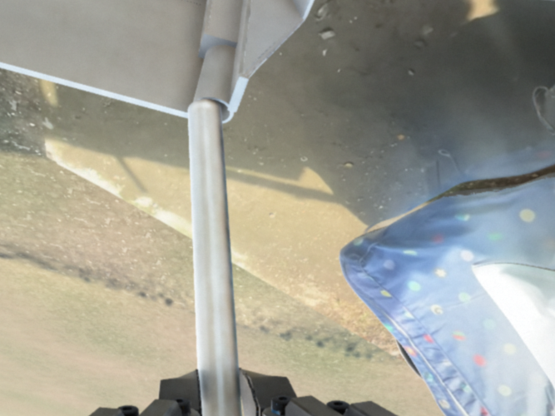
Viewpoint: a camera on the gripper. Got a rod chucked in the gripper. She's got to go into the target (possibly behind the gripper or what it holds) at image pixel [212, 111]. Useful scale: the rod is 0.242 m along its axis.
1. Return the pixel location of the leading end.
(204, 109)
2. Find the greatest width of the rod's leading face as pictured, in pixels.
34
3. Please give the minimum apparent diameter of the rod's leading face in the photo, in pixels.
21
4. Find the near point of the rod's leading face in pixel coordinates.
(207, 98)
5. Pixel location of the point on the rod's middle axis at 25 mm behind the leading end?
(207, 157)
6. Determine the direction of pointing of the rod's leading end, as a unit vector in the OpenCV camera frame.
[-0.02, -0.88, 0.48]
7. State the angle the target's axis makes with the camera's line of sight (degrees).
52
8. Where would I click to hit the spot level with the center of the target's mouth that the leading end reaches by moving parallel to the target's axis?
(206, 102)
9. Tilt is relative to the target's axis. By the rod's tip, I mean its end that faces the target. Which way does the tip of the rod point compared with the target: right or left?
Left
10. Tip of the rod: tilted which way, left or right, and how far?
13° to the left
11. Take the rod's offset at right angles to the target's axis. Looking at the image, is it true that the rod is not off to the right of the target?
Yes
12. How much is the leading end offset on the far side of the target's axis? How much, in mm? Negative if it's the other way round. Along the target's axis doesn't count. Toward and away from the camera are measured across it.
-5.0
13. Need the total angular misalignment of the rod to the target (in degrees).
14
